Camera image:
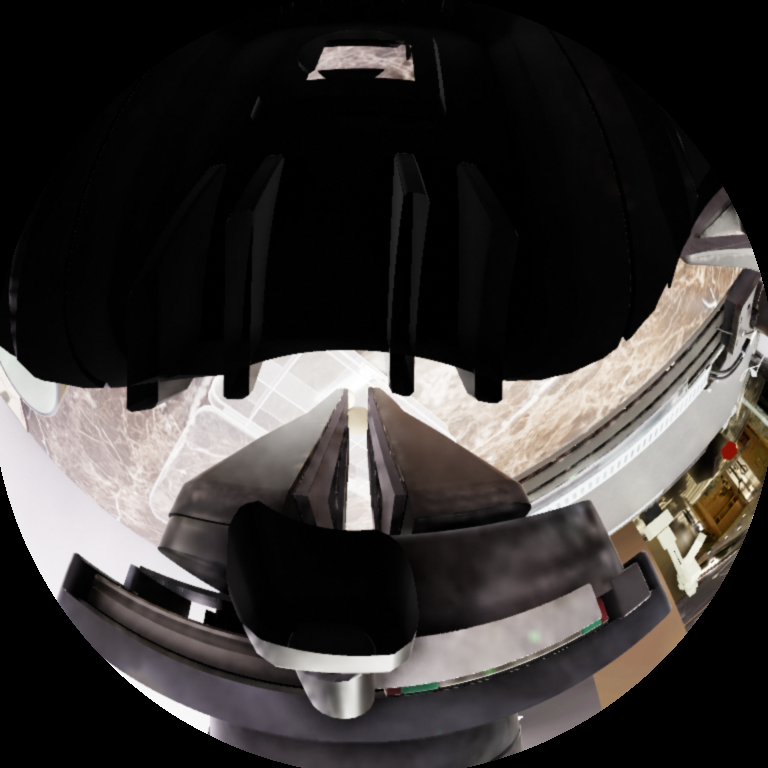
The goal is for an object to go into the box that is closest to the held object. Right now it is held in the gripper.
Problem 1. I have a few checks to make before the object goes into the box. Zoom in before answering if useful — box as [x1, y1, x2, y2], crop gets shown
[290, 320, 460, 490]
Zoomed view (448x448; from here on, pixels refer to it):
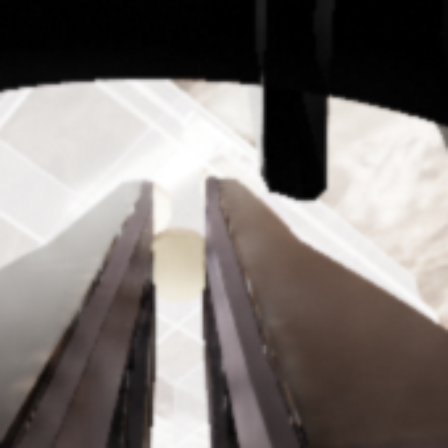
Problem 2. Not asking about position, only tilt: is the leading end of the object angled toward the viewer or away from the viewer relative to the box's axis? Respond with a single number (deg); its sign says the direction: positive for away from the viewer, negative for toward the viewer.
12
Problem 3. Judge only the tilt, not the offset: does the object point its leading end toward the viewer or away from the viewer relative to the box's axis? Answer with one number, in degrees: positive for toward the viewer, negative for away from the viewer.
-12
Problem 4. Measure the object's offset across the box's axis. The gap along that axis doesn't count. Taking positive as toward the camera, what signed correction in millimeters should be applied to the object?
-4 mm
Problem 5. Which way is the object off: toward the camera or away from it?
Toward the camera, 4 mm.
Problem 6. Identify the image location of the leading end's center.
(178, 257)
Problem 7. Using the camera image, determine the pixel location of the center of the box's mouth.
(179, 245)
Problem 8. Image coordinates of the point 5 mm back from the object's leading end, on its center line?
(178, 271)
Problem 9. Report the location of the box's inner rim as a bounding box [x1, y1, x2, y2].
[73, 150, 288, 324]
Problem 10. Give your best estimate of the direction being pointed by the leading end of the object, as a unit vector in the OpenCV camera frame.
[-0.07, -0.33, 0.94]
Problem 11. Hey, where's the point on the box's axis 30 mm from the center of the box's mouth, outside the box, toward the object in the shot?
(179, 374)
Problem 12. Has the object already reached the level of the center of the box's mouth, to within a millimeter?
no
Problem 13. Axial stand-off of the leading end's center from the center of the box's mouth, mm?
9 mm
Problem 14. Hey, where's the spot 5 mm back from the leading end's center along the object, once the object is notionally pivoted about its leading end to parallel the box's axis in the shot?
(178, 277)
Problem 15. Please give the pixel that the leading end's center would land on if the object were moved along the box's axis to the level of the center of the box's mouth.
(179, 225)
